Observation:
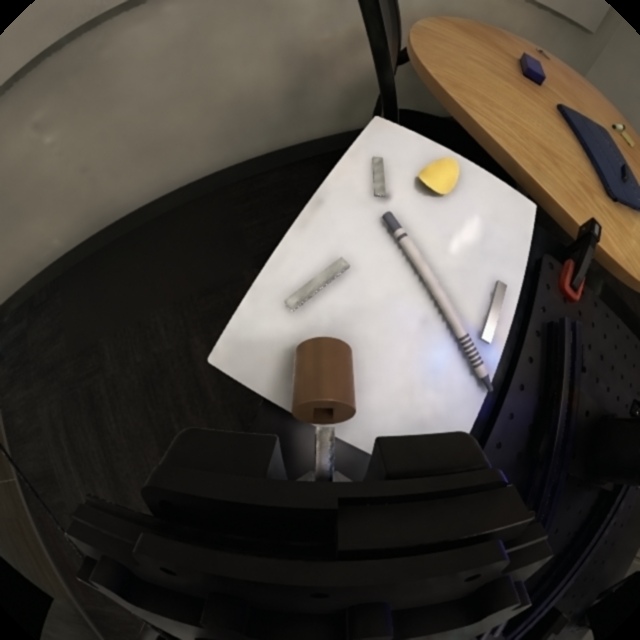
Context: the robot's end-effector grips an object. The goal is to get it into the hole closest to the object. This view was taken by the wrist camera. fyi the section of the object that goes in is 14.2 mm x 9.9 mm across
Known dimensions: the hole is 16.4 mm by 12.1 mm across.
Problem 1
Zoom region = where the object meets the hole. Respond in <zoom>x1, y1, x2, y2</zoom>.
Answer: <zoom>280, 400, 380, 500</zoom>
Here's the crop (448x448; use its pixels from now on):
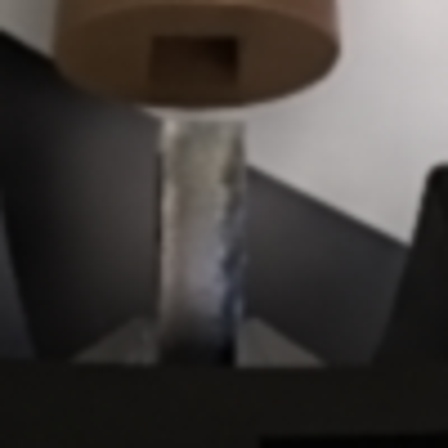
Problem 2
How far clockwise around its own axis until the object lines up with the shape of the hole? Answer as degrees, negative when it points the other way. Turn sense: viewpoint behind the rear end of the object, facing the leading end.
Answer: 0
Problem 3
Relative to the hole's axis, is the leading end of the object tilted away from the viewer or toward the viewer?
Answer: Toward
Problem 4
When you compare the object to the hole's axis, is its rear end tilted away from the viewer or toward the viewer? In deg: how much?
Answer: Away, 16 degrees
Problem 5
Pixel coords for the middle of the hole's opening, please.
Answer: [195, 61]
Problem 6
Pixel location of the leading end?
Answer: [200, 122]
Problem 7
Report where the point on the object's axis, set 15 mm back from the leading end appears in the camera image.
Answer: [198, 240]
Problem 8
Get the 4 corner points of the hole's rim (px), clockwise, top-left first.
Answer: [150, 35], [248, 36], [237, 84], [147, 83]
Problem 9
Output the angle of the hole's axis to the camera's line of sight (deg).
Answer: 67 degrees
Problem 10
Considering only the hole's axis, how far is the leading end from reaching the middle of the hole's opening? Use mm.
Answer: 9.1 mm
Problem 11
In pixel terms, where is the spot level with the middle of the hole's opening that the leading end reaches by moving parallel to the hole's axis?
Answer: [200, 56]
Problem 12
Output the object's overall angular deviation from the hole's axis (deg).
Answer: 16 degrees
